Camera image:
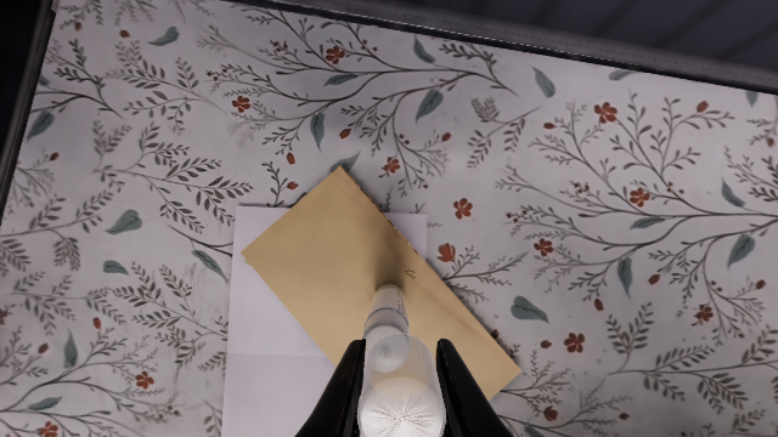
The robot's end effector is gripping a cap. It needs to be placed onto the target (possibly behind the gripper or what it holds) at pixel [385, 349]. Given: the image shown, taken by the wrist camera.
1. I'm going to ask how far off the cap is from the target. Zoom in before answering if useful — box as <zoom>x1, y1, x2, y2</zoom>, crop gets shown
<zoom>320, 277, 480, 437</zoom>
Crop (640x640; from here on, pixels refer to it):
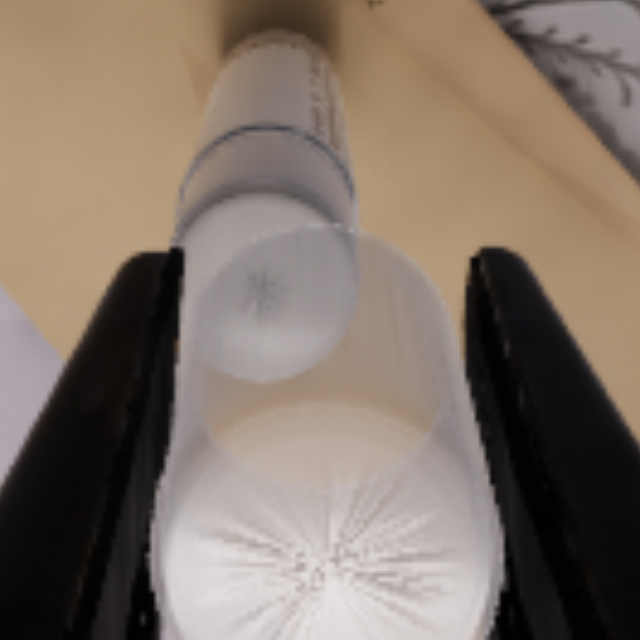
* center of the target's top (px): x=261, y=291
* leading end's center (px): x=318, y=359
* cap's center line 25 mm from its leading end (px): x=326, y=567
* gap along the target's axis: 24.5 mm
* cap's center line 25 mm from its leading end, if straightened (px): x=324, y=536
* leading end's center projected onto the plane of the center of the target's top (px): x=315, y=254

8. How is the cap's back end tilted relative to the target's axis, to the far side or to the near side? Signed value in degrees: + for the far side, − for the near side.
5

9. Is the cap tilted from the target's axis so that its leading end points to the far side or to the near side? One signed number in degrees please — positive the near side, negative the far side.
5

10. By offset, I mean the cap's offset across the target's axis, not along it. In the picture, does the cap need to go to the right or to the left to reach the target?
It needs to go to the left.

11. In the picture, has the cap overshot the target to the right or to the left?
It has overshot to the right.

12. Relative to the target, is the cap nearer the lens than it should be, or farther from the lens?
Nearer

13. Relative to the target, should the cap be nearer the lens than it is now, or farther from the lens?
Farther
